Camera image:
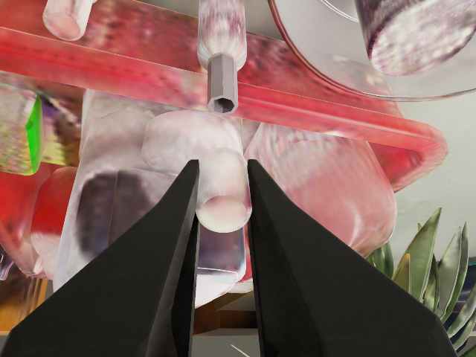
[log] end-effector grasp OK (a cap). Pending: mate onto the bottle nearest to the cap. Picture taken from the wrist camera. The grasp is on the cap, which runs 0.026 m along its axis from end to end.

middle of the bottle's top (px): [222, 105]
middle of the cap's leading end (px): [224, 166]
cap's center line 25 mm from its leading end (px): [223, 211]
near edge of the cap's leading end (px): [224, 145]
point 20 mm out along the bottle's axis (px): [223, 146]
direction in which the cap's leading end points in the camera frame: [-0.03, -0.56, 0.83]
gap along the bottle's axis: 31.9 mm
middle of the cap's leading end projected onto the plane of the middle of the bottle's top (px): [223, 97]
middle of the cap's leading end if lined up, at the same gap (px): [223, 173]
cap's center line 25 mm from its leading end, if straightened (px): [224, 233]

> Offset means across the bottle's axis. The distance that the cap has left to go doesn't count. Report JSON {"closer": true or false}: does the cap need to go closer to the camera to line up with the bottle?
{"closer": false}

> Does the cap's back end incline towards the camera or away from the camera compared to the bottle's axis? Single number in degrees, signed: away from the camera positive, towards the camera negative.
-28

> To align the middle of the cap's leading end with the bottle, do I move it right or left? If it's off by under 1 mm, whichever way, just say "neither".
neither

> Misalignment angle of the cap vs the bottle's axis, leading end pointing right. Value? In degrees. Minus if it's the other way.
1
